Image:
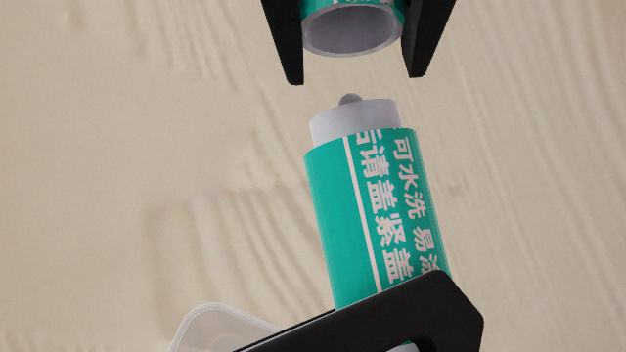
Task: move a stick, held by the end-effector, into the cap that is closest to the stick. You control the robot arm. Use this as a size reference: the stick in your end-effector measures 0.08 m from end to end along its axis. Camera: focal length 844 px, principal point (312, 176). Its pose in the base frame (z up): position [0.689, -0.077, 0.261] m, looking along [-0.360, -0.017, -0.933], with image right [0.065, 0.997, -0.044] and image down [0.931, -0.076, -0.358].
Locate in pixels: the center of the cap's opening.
(350, 30)
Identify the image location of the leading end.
(348, 93)
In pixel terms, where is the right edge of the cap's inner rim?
(397, 24)
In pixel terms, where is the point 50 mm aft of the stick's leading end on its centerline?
(400, 319)
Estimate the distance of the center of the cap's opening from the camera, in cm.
19.6 cm
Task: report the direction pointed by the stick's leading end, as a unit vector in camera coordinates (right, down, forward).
[-0.21, -0.96, 0.19]
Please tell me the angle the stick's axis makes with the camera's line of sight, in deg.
74 degrees
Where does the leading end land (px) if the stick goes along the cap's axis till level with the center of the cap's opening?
(341, 27)
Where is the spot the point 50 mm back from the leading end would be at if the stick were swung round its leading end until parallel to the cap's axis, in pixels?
(373, 319)
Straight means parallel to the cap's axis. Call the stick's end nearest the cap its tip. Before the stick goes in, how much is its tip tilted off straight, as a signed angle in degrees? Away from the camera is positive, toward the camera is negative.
-9°
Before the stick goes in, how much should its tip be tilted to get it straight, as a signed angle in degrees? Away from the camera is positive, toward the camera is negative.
+9°
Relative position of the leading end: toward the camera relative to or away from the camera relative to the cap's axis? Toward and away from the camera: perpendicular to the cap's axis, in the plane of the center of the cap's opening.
toward
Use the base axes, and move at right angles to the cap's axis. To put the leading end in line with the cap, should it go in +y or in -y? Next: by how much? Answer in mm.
+y, 2.2 mm
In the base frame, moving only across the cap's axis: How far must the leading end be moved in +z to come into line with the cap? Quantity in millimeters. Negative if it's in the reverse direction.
-1.6
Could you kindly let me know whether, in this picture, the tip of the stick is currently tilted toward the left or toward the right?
The tip is tilted toward the left.
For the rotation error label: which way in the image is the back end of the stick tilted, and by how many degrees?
Right, 6°
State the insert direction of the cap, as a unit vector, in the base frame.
[-1.00, -0.02, 0.01]
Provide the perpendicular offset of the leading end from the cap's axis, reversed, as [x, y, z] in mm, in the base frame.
[-0.1, 2.2, -1.6]
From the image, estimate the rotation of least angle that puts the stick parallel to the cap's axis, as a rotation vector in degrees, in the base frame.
[0, -9, -7]
